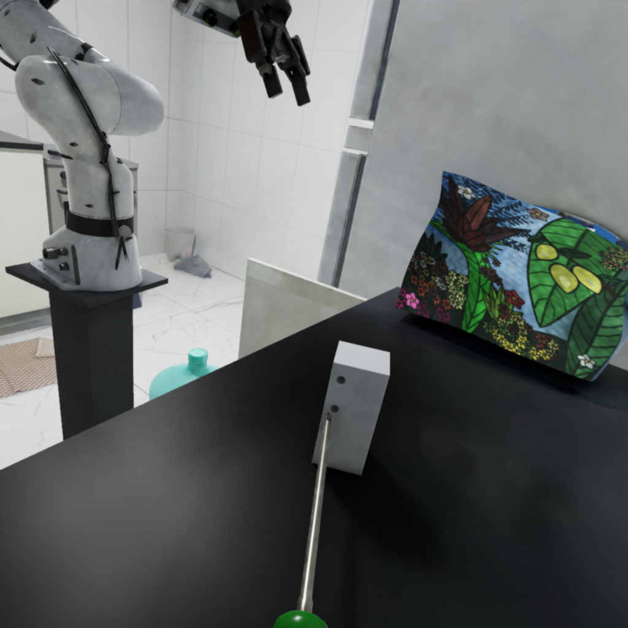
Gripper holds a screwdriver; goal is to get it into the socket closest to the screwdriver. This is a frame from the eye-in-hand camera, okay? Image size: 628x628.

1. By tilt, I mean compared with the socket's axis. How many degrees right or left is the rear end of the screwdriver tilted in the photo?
4° right.

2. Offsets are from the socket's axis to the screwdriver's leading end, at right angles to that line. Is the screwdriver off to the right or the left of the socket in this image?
The left

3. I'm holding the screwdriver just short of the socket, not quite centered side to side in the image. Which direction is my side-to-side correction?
Rightward.
